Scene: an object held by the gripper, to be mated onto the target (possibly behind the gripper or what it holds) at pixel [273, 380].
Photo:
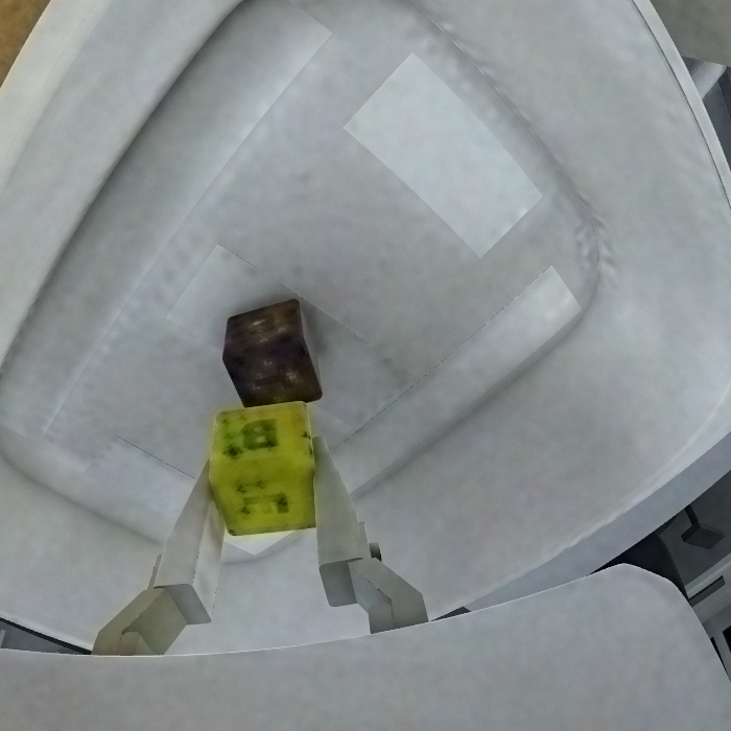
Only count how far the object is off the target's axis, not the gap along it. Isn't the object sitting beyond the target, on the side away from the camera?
Yes

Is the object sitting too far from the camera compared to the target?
Yes

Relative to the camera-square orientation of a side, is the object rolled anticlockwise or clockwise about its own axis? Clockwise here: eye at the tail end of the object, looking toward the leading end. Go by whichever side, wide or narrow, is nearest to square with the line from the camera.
anticlockwise

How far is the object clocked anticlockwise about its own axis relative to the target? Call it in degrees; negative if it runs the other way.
-9

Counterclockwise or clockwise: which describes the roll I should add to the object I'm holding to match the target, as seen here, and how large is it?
Counterclockwise, 9°.

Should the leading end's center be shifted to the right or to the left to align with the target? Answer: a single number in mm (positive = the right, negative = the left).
3.3

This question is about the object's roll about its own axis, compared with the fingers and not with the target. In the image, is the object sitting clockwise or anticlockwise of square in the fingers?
clockwise

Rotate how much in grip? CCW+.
+6°

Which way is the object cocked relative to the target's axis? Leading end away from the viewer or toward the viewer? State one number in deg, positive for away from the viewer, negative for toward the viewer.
1

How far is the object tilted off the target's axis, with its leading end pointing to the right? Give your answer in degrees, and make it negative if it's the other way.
-1
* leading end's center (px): [266, 437]
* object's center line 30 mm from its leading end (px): [267, 492]
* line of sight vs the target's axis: 37°
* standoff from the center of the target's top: 24.3 mm
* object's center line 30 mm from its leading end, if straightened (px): [266, 493]
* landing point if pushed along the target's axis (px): [266, 399]
